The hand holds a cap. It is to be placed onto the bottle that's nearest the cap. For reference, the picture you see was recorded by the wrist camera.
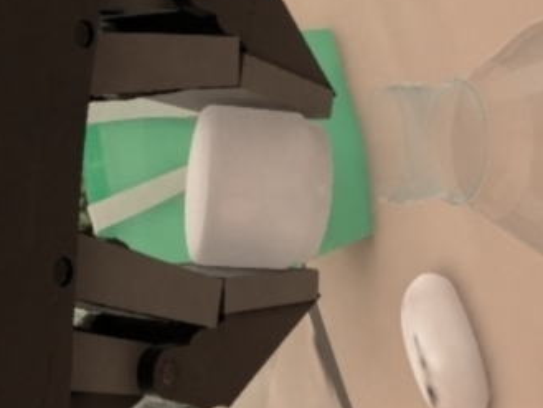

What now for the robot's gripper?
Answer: Swing the cap's rear end 8° toward the bottom of the picture, pivoting on its leading end. Move the cap 9.3 mm toward the top of the picture. Then push it straight on.

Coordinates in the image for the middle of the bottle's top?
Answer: (389, 143)

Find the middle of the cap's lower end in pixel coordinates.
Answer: (310, 192)

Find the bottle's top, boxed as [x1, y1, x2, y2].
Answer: [366, 82, 415, 204]

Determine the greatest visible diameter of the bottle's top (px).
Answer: 122

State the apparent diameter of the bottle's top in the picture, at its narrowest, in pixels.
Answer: 49

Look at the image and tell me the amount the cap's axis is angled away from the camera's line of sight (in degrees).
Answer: 73

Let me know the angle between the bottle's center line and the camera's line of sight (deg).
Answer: 66

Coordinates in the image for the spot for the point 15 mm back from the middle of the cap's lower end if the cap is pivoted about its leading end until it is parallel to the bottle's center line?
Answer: (241, 197)

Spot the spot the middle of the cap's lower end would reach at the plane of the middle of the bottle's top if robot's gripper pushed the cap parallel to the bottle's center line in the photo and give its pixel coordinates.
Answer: (390, 186)
